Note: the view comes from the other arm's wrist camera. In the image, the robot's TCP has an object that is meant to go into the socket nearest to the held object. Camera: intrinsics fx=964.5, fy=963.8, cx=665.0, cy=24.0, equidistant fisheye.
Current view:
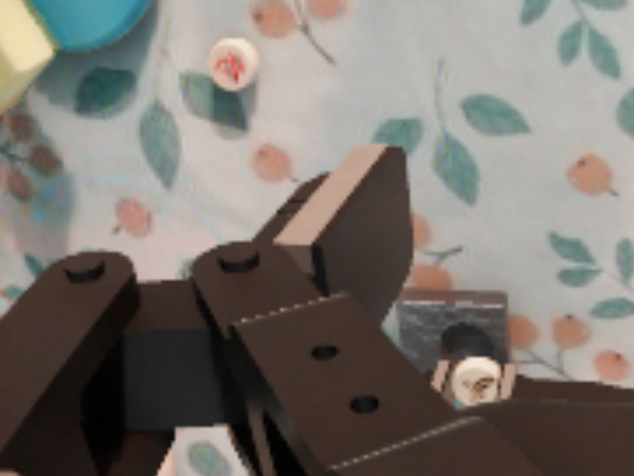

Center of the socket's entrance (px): (466, 346)
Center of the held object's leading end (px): (480, 377)
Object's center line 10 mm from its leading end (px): (477, 388)
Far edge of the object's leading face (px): (473, 396)
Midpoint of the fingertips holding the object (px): (477, 386)
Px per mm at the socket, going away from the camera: 1.6
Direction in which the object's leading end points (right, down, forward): [-0.05, -0.20, 0.98]
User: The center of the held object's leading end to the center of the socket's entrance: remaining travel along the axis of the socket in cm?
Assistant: Hard to tell from this far: roughly 0.2 to 5.3 cm. A closer look would settle it.
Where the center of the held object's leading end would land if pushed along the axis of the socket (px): (487, 350)
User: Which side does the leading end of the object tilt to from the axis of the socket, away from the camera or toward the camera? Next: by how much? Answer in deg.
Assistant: Unclear from this view: probably between 2° toward and 29° away. I'd look again from closer, or from another side.
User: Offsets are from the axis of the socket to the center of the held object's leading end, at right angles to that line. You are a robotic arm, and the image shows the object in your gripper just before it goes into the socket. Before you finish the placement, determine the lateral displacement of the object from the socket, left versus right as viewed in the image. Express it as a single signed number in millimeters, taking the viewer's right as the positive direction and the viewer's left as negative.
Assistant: +11 mm
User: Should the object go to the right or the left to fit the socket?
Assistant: It should go to the left.
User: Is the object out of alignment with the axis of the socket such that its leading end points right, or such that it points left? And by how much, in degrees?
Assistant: Hard to tell from this view: somewhere between 13° left and 17° right. A closer look or another angle would help.
